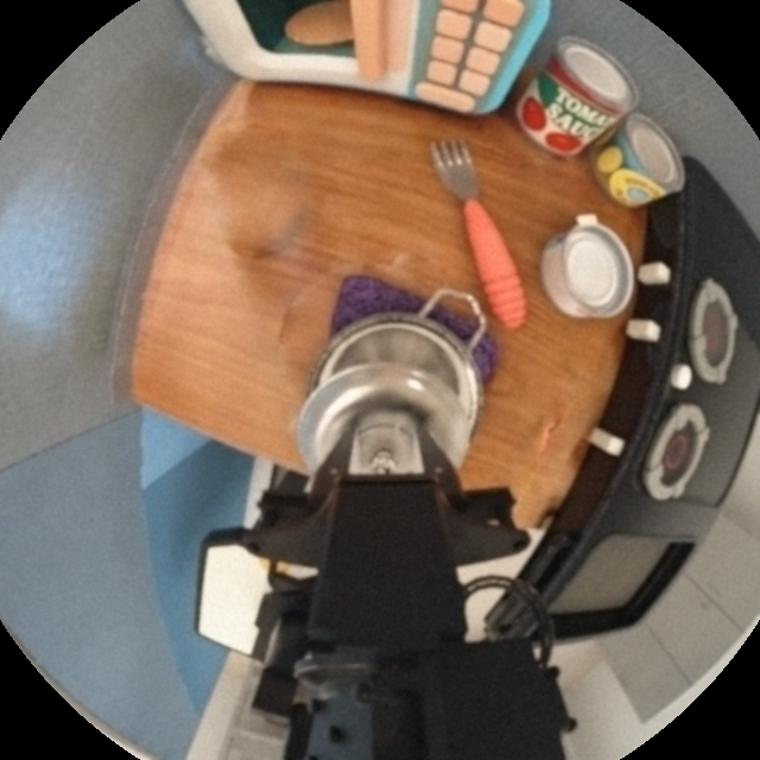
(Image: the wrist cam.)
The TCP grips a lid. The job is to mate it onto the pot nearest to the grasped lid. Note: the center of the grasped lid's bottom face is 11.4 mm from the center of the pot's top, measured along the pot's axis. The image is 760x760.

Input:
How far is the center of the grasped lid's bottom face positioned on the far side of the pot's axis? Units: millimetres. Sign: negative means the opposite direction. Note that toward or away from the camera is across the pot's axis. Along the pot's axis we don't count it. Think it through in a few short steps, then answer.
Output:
Leading end at [383, 443], pot at [394, 406]
Gap along the axis ≈ 11.4 mm
Pushed straight on, it lands at [383, 436]
Its miss has a component of 29.4 px farther from the camera
Scale that way ≈ 1.65 px/mm
Offset = 29.4 / 1.65 = 17.8 mm
So: 17.8

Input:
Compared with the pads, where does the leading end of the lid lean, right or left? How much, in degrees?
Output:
0°

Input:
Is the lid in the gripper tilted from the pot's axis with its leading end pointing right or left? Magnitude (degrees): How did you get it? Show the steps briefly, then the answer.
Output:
Leading end at [383, 443]
10 mm back along its center line: [383, 454]
If it were straight, that would be at [383, 450]
The difference has a component of 0.5 px left
At about 1.92 px/mm, that's 0.5 / 1.92 = 0.3 mm
Its rear end leans asin(0.3 / 10) = 2° that way, so its leading end points right
So: right, 2°

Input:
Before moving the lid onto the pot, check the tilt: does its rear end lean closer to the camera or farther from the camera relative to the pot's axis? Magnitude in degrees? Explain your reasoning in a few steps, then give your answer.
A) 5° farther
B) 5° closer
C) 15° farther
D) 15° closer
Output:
If it were straight, the lid would be seen about 21° from end-on
It's seen about 36° from end-on
Its rear end leans 36 - 21 = 15° farther from the camera, so its leading end points closer to the camera
So: C

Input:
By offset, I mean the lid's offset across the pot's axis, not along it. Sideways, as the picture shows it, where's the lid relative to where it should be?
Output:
Too far left
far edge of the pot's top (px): [399, 486]
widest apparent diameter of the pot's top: 176 px
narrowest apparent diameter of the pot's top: 171 px
